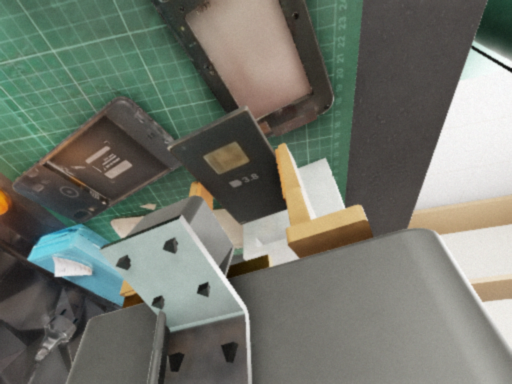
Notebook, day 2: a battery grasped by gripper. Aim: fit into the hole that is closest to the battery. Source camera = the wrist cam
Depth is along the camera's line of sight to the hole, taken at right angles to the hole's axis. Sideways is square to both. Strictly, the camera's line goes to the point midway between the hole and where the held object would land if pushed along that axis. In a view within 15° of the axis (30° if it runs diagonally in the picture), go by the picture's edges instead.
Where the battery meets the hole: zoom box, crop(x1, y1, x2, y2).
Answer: crop(180, 90, 370, 280)
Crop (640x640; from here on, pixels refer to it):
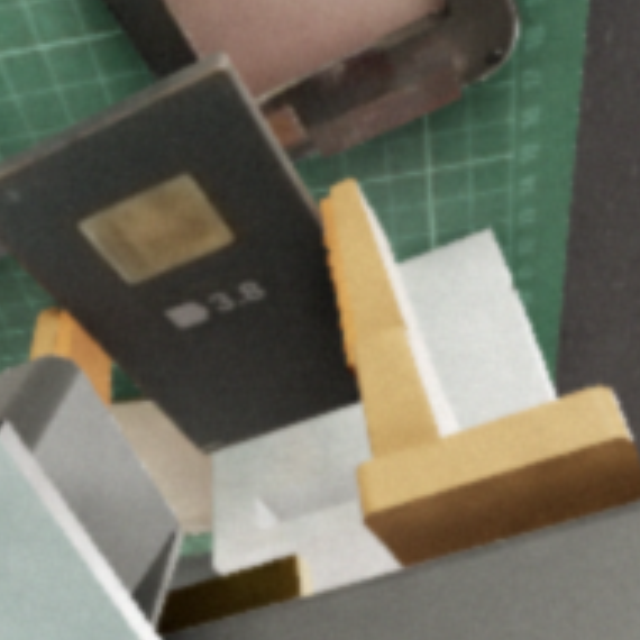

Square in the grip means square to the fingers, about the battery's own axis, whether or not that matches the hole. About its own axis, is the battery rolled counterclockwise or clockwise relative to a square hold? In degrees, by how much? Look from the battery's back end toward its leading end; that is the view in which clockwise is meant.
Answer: clockwise, 1°

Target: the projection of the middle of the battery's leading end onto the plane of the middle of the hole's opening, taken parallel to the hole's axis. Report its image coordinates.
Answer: (362, 490)

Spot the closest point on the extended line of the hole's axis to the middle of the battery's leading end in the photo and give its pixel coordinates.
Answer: (302, 405)

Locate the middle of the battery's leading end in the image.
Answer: (305, 414)

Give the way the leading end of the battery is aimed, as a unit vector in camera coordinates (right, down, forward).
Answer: [0.46, 0.60, 0.66]

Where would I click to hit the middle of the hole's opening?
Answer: (359, 480)

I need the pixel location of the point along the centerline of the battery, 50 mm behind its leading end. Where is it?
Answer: (175, 248)

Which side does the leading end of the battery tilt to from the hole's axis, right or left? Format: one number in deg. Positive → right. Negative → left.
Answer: 0

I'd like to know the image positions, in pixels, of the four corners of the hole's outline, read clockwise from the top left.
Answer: (256, 497), (466, 429), (475, 462), (258, 530)

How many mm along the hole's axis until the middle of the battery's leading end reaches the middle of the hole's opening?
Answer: 30.8 mm

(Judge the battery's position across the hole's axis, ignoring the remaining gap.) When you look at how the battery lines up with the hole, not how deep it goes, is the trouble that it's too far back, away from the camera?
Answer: No

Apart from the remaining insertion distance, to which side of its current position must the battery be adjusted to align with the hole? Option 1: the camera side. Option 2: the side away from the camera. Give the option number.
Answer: 2

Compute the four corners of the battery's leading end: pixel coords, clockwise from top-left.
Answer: (203, 440), (414, 369), (417, 386), (203, 457)
